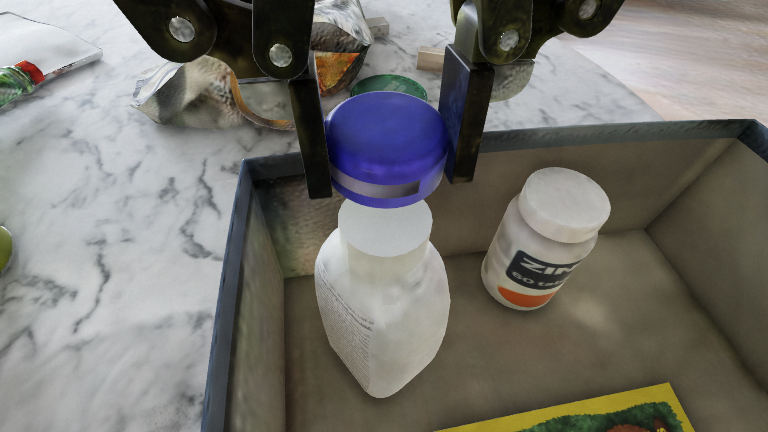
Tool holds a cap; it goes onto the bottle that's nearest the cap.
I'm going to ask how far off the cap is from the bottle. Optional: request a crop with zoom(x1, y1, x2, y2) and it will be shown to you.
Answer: zoom(290, 80, 490, 280)
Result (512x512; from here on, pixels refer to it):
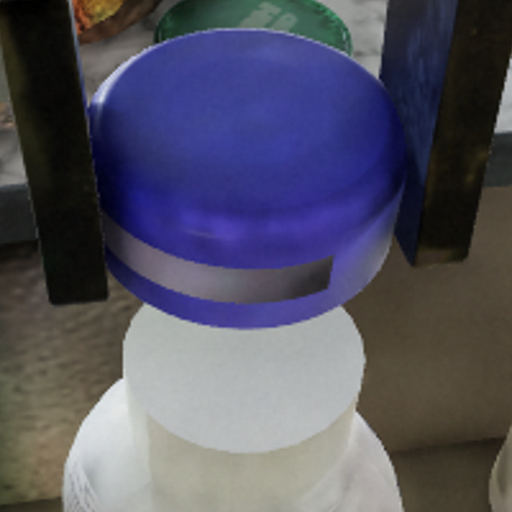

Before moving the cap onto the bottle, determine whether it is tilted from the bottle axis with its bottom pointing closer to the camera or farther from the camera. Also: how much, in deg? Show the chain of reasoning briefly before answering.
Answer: If it were straight, the cap would be seen about 46° from end-on
It's seen about 46° from end-on
Its top leans 46 - 46 = 0°
=> 0°

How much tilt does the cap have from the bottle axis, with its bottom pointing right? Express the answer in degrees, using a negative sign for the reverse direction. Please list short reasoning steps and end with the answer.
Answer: Bottom at (243,218)
10 mm back along its center line: (246,160)
If it were straight, that would be at (246,160)
The difference has a component of 0.4 px right
At about 7.98 px/mm, that's 0.4 / 7.98 = 0.1 mm
Its top leans asin(0.1 / 10) = 1° that way, so its bottom points left
=> -1

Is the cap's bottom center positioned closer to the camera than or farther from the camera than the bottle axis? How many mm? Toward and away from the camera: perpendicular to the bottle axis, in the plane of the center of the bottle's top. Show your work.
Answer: Bottom at (243,218), bottle at (243,351)
Gap along the axis ≈ 24.0 mm
Pushed straight on, it lands at (237,332)
Its miss has a component of 18.0 px farther from the camera
Scale that way ≈ 5.12 px/mm
Offset = 18.0 / 5.12 = 3.5 mm
=> Farther, 3.5 mm
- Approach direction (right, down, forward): [-0.03, 0.62, 0.78]
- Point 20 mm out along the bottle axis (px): (249,258)
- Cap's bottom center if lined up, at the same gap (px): (250,237)
